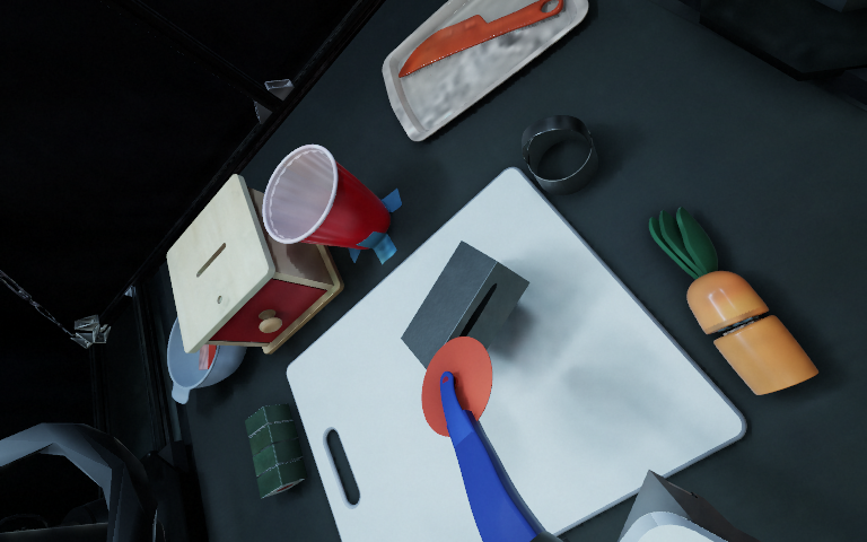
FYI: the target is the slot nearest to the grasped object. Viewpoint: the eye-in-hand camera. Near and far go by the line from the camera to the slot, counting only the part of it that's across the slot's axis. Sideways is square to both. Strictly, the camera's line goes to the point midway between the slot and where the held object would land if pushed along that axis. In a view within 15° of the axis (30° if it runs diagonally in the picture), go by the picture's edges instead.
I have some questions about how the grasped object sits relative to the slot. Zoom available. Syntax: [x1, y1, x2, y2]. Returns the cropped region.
[290, 142, 690, 542]
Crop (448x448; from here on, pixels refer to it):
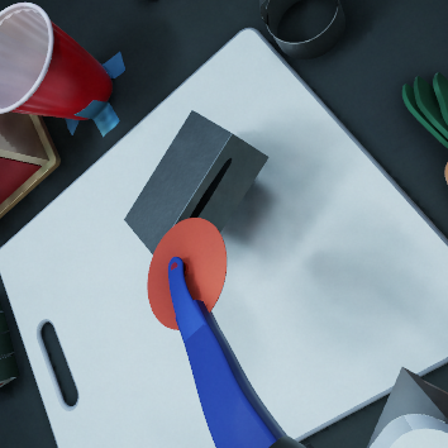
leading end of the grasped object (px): (165, 234)
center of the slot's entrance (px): (204, 199)
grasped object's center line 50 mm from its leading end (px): (198, 298)
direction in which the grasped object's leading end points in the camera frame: [-0.34, -0.49, 0.80]
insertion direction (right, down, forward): [-0.50, -0.39, 0.78]
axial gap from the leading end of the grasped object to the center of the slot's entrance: 4 mm
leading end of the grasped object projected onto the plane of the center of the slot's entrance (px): (162, 231)
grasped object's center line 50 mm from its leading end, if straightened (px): (214, 287)
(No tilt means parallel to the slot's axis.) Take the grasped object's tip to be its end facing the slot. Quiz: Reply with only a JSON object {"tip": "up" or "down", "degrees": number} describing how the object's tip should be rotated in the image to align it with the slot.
{"tip": "down", "degrees": 10.8}
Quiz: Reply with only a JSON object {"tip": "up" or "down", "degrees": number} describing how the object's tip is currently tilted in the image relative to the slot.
{"tip": "up", "degrees": 10.8}
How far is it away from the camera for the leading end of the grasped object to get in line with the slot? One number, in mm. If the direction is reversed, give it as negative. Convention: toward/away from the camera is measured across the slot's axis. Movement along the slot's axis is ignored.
8
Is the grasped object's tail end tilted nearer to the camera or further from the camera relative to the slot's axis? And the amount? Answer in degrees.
nearer, 2.5°
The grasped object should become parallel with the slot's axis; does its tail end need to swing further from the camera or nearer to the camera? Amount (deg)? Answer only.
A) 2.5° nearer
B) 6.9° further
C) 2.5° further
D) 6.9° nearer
C
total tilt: 11.1°
